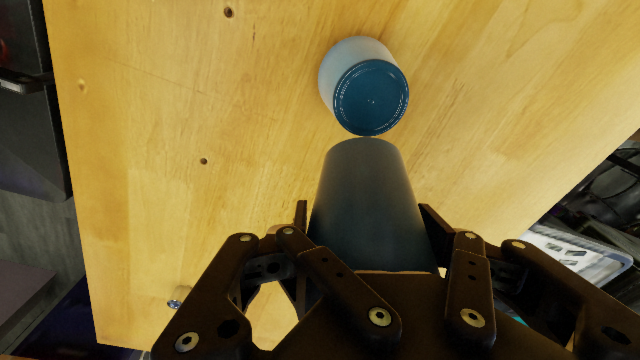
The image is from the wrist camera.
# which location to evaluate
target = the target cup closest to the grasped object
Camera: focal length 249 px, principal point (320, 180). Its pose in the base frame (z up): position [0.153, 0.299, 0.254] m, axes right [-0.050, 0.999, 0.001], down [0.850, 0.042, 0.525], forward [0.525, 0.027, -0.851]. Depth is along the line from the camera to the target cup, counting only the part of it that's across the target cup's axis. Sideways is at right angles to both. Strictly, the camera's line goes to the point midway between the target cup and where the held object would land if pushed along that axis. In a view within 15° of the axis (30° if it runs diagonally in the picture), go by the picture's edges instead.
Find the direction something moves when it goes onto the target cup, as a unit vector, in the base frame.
[0.00, 0.00, -1.00]
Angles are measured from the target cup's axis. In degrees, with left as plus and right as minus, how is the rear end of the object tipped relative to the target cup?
+16°
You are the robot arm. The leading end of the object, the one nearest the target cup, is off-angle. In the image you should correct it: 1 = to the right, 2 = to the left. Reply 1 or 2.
2
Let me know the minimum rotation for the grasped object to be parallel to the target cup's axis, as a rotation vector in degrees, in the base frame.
[-2, -28, 0]
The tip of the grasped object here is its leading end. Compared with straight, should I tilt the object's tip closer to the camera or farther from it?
Farther from the camera.
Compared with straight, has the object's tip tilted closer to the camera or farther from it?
Closer to the camera.
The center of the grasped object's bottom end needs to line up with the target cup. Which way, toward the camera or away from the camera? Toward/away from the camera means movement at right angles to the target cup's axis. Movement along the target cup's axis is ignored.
Toward
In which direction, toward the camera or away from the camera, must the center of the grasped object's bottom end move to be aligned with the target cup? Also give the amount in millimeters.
Toward, 28.9 mm
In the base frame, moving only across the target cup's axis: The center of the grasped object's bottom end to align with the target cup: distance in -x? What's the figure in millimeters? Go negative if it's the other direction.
36.4
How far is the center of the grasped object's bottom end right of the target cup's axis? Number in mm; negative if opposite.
-22.6
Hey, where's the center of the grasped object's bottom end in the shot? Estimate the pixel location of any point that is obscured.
(362, 160)
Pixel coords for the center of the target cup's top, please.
(371, 101)
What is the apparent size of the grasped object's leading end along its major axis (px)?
77 px
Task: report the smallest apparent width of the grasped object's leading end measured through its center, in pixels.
44 px
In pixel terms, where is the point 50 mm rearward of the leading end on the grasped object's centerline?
(364, 226)
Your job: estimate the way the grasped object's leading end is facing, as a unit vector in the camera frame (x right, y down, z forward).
[0.06, -0.86, 0.50]
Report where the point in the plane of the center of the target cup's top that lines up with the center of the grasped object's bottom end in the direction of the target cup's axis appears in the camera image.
(358, 147)
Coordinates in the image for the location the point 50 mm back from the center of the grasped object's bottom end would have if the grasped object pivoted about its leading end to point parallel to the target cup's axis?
(375, 201)
